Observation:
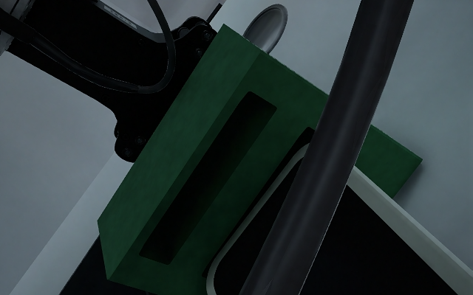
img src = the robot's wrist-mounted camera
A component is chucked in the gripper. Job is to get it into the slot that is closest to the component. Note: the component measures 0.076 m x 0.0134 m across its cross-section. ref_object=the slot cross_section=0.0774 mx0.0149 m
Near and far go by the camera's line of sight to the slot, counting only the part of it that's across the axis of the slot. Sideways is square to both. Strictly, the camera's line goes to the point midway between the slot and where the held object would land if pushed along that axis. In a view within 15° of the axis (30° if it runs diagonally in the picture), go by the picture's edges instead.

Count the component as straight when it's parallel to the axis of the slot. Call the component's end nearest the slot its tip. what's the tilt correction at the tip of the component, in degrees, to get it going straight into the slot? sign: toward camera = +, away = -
+5°
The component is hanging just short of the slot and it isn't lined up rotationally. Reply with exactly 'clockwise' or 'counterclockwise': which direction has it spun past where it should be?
clockwise
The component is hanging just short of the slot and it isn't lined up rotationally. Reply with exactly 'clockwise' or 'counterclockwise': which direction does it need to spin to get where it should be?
counterclockwise
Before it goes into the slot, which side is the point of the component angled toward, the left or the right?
It's angled toward the right.
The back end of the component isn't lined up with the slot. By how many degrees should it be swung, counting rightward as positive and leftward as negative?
+2°
